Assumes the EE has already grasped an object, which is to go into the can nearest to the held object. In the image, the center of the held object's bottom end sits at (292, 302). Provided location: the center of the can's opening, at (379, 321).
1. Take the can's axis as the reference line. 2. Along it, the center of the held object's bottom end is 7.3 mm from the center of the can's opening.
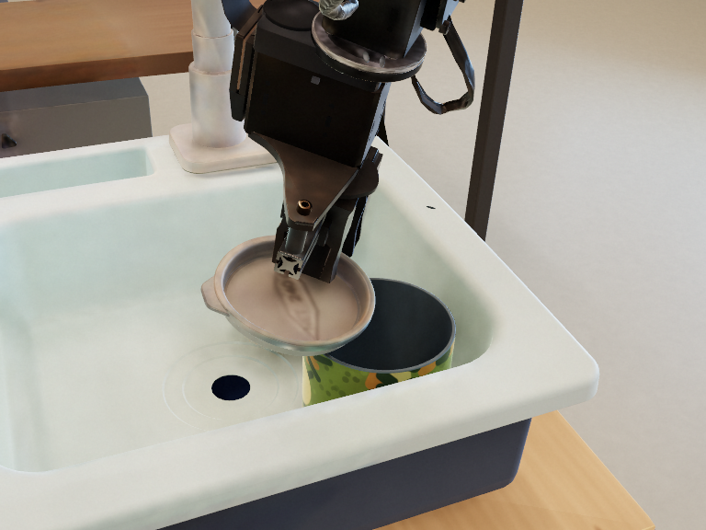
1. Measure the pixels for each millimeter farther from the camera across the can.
1.5

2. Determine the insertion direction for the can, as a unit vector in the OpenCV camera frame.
[-0.04, 0.83, 0.56]

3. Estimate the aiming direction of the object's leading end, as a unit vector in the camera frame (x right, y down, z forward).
[-0.23, 0.74, 0.64]

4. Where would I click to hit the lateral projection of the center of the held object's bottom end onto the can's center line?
(380, 307)

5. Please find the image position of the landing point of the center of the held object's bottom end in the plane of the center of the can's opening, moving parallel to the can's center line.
(292, 317)

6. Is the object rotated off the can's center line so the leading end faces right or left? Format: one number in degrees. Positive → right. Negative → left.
-10.9

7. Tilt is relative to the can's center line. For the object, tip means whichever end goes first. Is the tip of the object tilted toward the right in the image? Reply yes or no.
no

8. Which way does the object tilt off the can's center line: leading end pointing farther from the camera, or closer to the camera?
Farther

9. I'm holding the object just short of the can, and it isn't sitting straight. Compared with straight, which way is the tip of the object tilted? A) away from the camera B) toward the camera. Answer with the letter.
A
